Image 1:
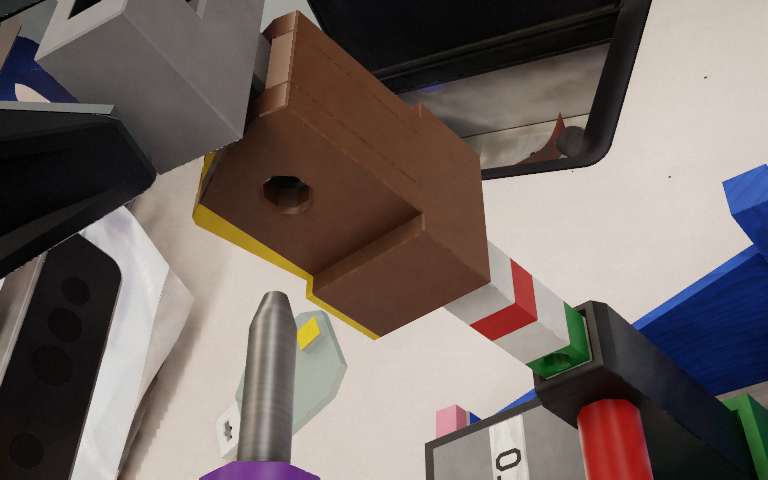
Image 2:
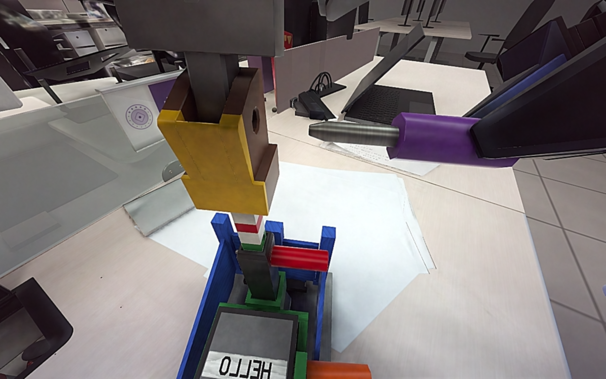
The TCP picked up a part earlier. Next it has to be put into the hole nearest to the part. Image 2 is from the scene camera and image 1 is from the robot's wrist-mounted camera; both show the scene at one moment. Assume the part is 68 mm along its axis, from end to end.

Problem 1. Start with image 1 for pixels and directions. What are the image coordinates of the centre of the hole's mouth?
(285, 194)
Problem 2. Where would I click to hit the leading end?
(275, 296)
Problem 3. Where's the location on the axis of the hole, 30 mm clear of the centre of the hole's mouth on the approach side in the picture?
(269, 351)
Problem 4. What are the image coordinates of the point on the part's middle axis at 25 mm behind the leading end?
(264, 450)
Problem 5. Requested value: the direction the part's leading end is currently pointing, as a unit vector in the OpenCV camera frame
[-0.02, -0.76, 0.65]
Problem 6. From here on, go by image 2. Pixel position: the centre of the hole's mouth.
(255, 120)
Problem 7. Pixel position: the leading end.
(308, 130)
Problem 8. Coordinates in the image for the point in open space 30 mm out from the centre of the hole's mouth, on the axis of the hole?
(340, 127)
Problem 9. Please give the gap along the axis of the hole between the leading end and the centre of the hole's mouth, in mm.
19.1 mm
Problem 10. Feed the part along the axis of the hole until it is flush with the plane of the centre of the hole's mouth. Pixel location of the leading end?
(255, 126)
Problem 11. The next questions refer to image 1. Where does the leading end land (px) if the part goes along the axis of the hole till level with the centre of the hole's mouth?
(285, 202)
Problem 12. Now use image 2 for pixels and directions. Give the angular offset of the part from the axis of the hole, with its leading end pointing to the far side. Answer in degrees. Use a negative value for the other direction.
-1
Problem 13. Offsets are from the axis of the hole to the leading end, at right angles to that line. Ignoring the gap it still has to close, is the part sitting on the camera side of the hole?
Yes
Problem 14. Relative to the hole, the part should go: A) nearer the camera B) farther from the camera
B
